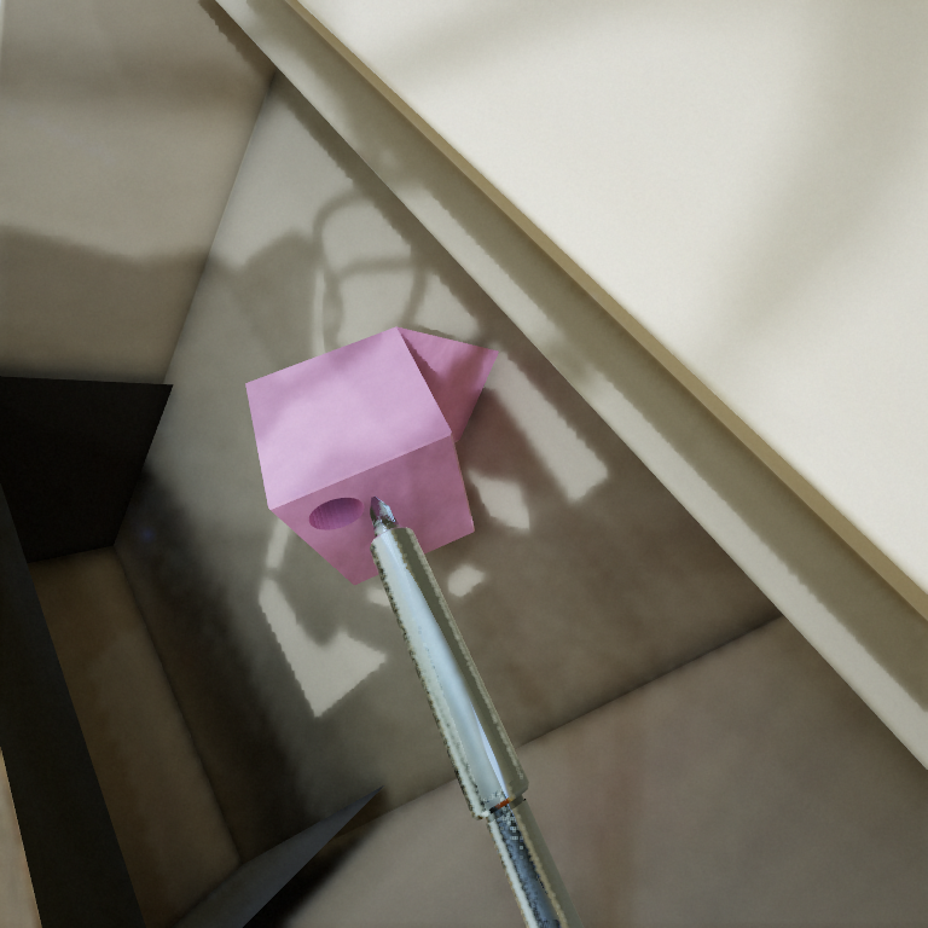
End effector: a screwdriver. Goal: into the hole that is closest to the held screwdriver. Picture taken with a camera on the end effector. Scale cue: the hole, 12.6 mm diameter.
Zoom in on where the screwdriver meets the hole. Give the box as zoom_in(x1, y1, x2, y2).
zoom_in(240, 360, 500, 620)
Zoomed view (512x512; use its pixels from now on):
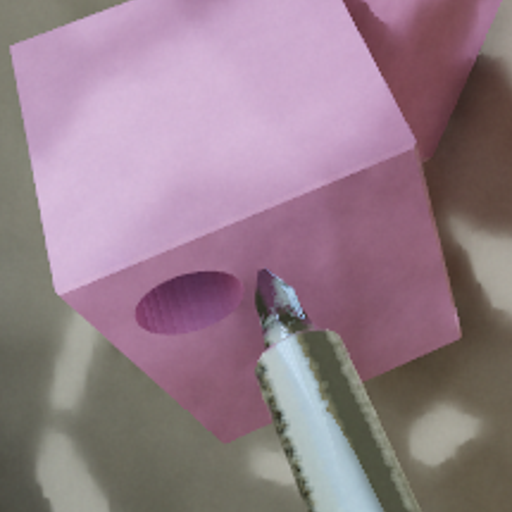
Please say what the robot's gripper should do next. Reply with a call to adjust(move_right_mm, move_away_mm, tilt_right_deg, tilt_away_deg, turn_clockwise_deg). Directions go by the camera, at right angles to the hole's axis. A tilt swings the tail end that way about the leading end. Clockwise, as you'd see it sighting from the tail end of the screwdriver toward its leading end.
adjust(-8.5, 8.0, -3, 1, 0)
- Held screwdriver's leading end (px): (262, 271)
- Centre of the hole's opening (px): (190, 303)
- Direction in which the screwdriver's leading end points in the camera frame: [-0.44, -0.72, 0.53]
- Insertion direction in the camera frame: [-0.39, -0.75, 0.53]
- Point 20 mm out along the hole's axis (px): (235, 459)
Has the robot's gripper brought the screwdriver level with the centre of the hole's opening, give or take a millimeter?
No
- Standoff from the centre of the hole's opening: 3.9 mm
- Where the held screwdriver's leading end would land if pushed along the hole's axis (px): (252, 243)
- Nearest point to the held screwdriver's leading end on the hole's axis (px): (198, 331)
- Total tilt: 3°
